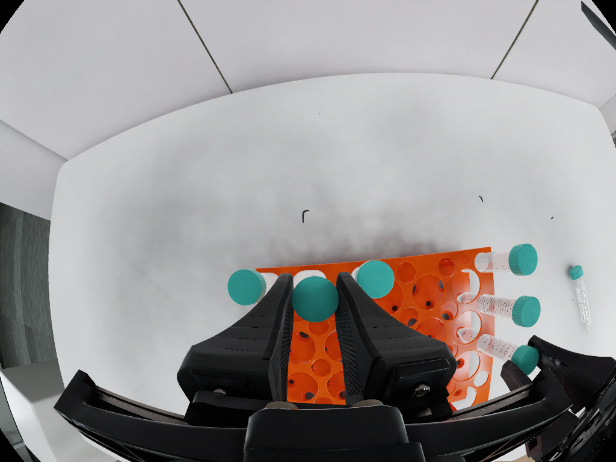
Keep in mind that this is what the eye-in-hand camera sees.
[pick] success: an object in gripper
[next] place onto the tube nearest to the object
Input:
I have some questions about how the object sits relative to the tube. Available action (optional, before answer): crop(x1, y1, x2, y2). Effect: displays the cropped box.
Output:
crop(280, 240, 380, 340)
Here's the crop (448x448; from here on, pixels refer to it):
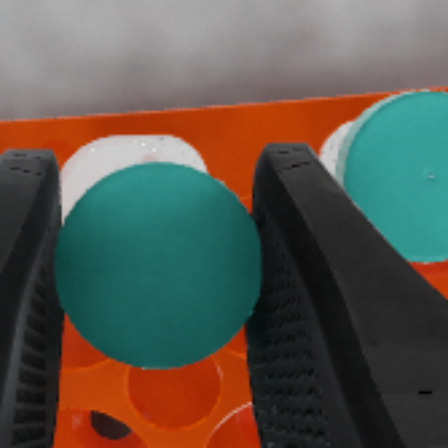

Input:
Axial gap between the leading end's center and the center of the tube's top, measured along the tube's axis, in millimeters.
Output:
Hard to tell from nearly end-on: roughly 8 to 23 mm. A look from the side would settle it.
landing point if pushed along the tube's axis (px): (166, 246)
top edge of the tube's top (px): (119, 135)

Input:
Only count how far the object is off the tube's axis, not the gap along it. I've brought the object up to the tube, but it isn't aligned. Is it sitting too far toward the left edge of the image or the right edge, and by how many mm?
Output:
The right edge, 5.8 mm

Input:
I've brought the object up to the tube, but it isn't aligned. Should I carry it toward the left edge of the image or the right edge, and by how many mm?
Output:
The left edge, 5.8 mm
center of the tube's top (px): (119, 204)
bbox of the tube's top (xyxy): [51, 135, 187, 272]

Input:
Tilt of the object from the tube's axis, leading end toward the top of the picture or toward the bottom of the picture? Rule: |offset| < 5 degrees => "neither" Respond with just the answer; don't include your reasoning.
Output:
neither

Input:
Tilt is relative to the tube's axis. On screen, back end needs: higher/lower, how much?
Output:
Lower, 3°

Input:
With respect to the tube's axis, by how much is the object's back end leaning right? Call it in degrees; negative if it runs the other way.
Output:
6

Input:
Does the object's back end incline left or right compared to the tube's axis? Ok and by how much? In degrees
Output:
right, 6 degrees
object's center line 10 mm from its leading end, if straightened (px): (148, 271)

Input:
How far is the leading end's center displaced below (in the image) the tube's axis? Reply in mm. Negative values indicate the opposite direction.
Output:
5.2

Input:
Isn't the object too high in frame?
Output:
No
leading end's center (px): (156, 260)
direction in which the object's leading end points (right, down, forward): [0.00, 0.20, 0.98]
